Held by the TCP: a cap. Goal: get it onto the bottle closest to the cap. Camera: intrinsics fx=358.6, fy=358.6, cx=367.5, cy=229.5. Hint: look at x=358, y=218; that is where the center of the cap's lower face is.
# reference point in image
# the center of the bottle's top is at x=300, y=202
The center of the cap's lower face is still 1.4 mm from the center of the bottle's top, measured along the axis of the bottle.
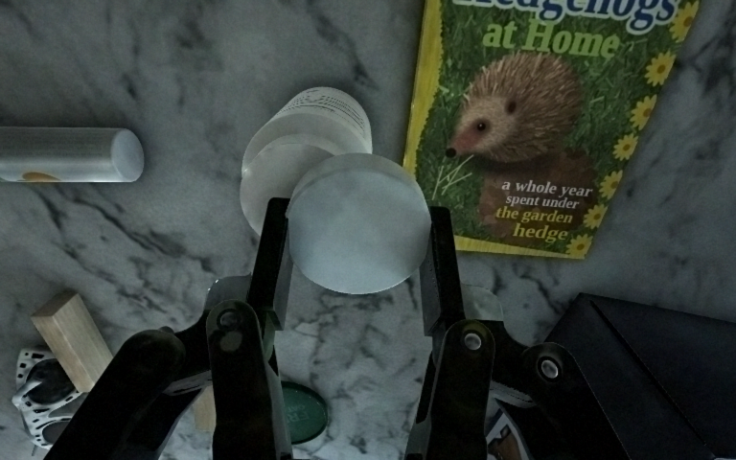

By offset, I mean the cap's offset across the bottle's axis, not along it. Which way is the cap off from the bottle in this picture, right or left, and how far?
Right, 20.2 mm
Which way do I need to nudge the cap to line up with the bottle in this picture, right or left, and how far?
Left, 20.2 mm
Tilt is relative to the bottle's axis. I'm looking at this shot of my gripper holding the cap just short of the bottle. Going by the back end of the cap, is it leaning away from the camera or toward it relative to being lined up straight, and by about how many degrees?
Away from the camera, 3°
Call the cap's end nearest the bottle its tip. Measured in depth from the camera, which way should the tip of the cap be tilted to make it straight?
Away from the camera
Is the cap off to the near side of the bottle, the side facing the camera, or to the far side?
far
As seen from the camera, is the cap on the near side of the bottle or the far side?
far
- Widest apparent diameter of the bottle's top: 123 px
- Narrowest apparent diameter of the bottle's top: 106 px
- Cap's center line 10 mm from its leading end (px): x=357, y=233
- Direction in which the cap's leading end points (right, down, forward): [-0.01, -0.52, 0.85]
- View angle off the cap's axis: 30°
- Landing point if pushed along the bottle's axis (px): x=358, y=216
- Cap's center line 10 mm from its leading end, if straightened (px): x=357, y=232
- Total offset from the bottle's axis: 20.2 mm
